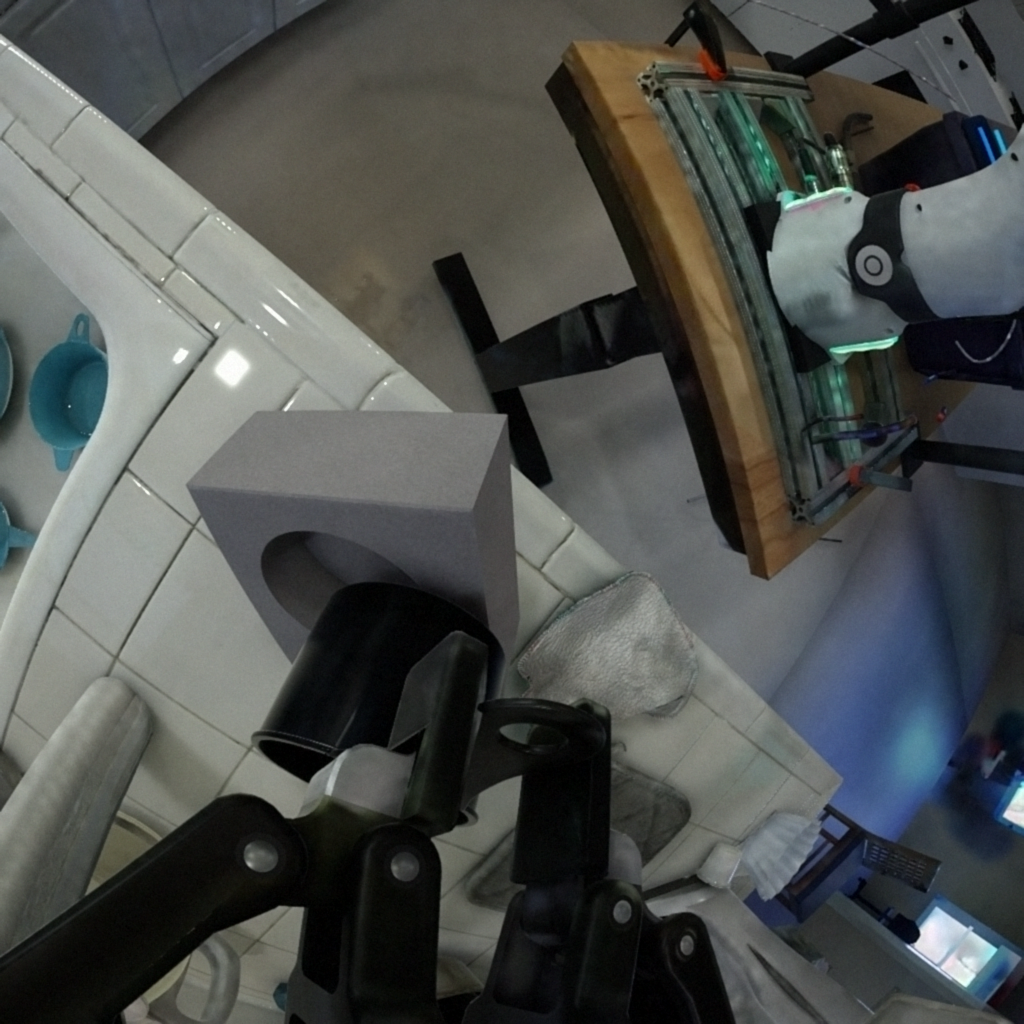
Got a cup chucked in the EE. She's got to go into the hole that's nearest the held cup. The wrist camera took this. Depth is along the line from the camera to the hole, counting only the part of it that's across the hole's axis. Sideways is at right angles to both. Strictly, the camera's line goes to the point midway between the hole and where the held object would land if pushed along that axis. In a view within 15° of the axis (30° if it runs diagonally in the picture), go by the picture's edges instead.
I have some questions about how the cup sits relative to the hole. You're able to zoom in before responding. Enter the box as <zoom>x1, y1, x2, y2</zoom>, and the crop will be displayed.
<zoom>60, 400, 650, 990</zoom>
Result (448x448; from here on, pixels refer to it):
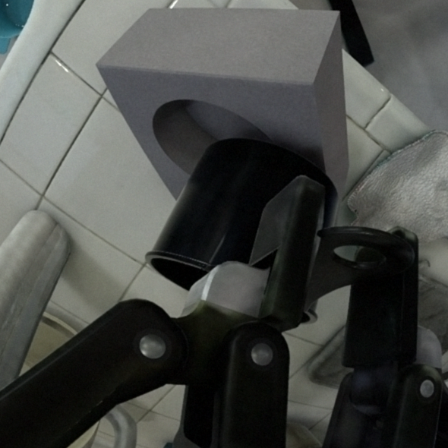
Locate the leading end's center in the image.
(269, 180)
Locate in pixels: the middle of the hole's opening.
(216, 153)
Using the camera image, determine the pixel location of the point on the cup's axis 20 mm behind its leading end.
(256, 215)
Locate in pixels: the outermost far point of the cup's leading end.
(255, 205)
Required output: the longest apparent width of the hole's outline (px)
147
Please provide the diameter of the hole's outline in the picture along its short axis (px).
76
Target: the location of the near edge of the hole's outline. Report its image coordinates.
(229, 110)
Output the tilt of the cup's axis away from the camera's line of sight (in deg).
62
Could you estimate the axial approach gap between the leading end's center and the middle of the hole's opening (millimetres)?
4
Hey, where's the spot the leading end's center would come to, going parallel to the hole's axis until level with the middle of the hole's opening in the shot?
(271, 174)
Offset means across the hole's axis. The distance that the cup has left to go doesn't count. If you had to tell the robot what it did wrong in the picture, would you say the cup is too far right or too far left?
I'd say it's too far right.
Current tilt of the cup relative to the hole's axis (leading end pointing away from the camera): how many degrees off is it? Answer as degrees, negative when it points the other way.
-2
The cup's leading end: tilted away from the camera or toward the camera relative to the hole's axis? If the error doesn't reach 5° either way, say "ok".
ok
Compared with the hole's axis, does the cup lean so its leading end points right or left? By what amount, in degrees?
0°
